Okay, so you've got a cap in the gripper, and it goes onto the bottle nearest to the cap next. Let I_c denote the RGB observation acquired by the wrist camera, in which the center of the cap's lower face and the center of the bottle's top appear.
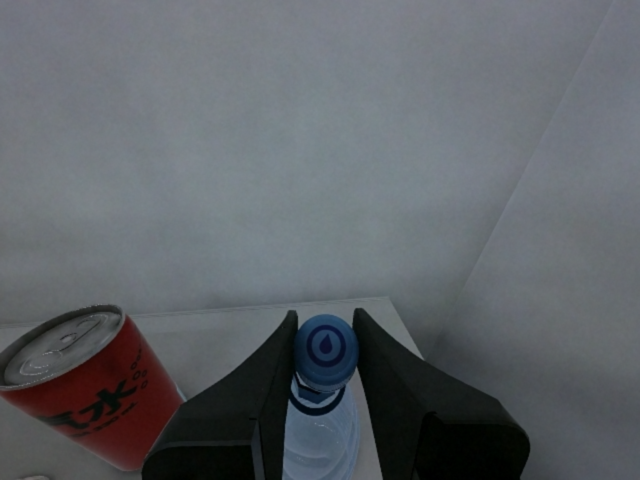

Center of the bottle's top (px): (316, 365)
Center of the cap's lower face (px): (325, 354)
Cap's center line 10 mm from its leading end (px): (325, 347)
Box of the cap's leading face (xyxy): [294, 323, 356, 392]
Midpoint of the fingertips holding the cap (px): (324, 328)
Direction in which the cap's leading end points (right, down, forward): [-0.01, 0.73, 0.68]
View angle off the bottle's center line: 27.6 deg
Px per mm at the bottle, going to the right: 1.9
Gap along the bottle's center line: 0.0063 m
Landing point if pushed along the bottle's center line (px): (324, 361)
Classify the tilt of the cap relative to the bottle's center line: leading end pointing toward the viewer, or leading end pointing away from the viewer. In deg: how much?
Away, 13.4 deg
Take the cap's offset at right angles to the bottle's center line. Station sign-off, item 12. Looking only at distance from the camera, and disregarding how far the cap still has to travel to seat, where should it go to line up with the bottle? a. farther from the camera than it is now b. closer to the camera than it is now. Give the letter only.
b
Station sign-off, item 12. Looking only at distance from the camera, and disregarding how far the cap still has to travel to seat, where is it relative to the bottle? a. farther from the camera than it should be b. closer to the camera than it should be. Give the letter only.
a
